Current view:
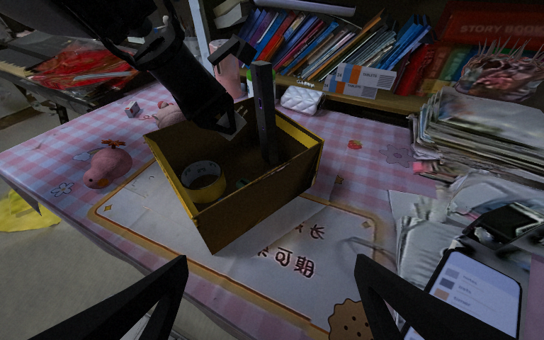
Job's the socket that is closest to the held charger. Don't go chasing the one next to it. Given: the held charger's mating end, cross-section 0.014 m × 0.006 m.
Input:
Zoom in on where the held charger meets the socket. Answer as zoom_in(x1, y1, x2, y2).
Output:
zoom_in(210, 60, 310, 160)
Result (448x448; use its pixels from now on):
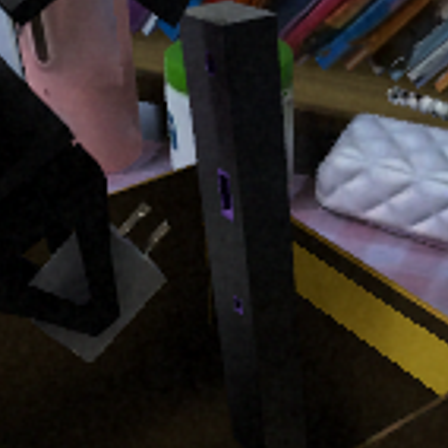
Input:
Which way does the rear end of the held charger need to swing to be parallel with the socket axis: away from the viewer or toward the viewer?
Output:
toward
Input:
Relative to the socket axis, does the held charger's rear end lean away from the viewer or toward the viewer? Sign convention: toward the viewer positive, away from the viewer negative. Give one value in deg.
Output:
-22
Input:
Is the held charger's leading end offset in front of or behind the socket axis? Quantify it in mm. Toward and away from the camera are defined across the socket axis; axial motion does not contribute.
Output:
Hard to tell from this view: somewhere between 3 mm in front and 11 mm behind. A closer look or another angle would help.
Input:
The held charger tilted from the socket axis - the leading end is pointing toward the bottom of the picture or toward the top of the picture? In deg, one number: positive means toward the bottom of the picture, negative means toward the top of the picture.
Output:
-30
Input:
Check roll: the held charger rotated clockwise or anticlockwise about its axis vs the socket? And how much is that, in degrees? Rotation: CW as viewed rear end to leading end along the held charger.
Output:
Hard to tell from this view: somewhere between 13° clockwise and 28° anticlockwise. A closer look or another angle would help.
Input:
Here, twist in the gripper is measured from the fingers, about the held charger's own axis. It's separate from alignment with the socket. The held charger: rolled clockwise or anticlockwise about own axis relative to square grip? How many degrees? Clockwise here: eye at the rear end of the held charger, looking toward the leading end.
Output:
Can't tell exactly from this view: somewhere between 6° clockwise and 34° anticlockwise. I'd look again from closer, or from another side.
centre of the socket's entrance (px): [225, 194]
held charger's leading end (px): [157, 215]
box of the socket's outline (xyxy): [218, 172, 232, 217]
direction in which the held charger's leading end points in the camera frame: [0.69, -0.70, -0.16]
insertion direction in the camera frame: [0.86, -0.37, 0.35]
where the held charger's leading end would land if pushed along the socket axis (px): [221, 196]
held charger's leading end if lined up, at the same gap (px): [161, 213]
